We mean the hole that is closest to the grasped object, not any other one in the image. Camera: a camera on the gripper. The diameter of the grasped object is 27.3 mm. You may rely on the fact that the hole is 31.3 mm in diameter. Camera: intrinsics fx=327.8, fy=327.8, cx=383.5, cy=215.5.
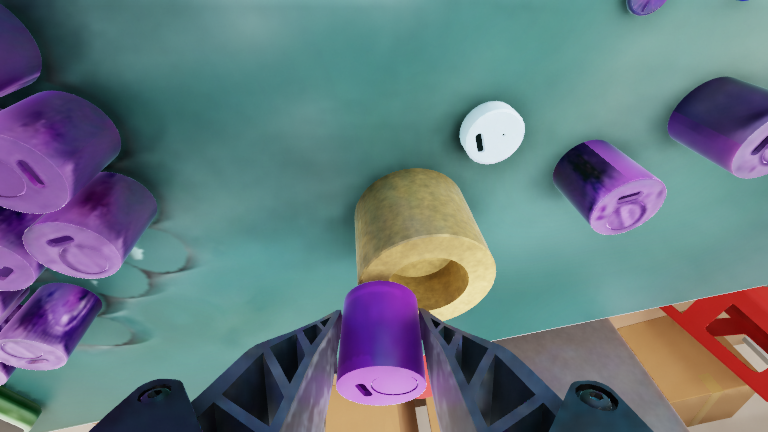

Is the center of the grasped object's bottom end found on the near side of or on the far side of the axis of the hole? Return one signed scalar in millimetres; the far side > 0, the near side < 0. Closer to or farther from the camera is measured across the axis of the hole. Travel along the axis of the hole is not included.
1.6
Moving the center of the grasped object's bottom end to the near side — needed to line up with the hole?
Yes
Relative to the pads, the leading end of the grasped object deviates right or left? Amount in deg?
0°
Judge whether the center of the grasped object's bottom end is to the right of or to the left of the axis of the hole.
Left
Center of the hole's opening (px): x=427, y=286
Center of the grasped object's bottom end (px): x=380, y=303
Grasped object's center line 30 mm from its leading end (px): x=381, y=387
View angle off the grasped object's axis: 55°
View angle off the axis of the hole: 53°
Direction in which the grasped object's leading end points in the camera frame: [-0.02, -0.64, 0.77]
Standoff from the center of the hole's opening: 2.8 mm
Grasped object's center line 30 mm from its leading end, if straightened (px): x=389, y=386
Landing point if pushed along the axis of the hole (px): x=379, y=297
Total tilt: 5°
